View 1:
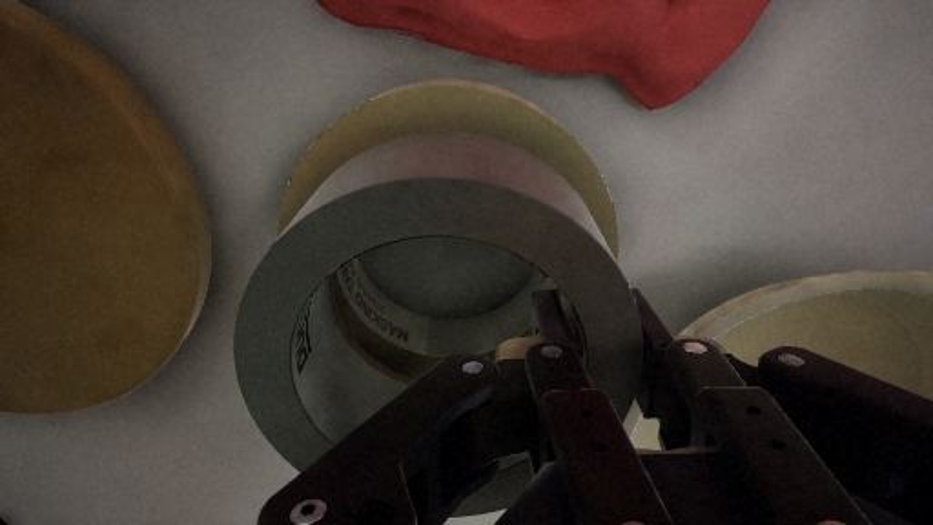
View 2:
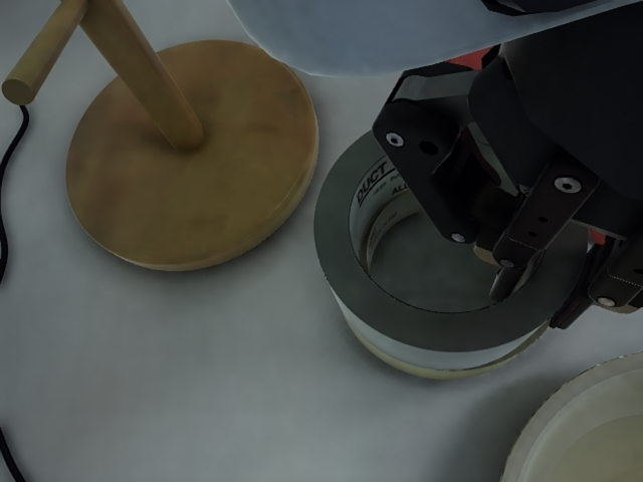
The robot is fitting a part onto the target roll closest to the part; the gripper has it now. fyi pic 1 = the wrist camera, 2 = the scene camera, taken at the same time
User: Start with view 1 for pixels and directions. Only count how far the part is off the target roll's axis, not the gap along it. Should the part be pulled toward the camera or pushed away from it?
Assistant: pulled

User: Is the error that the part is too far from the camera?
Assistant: Yes
